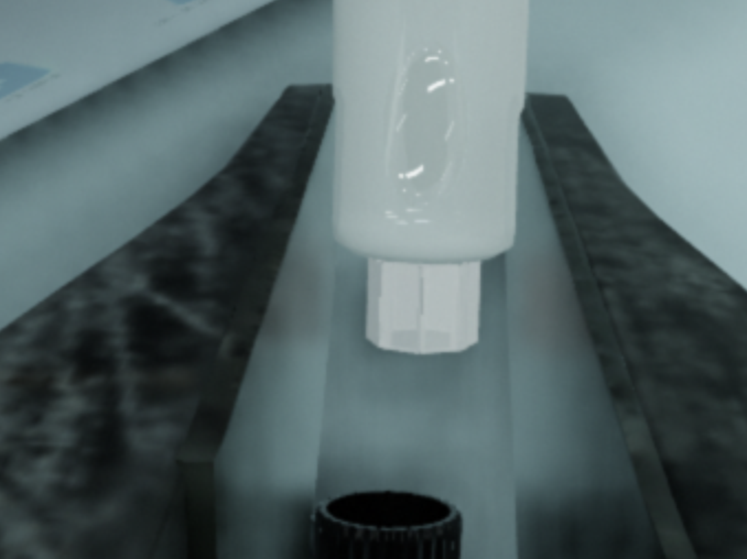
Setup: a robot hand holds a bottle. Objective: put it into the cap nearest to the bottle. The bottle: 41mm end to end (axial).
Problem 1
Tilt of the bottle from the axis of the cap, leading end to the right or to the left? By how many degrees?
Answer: 1 degree right
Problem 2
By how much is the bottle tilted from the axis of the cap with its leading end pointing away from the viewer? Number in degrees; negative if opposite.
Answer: 6
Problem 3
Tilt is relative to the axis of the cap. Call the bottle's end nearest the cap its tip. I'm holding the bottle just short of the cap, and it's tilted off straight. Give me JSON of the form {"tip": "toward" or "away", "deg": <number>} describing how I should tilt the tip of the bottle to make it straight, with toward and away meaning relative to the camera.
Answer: {"tip": "toward", "deg": 6}
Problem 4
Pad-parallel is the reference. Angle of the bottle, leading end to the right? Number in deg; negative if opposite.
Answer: 0
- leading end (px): [422, 339]
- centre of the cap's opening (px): [388, 509]
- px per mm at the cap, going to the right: 9.1
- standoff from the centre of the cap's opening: 19 mm
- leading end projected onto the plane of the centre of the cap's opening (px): [415, 509]
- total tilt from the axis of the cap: 6 degrees
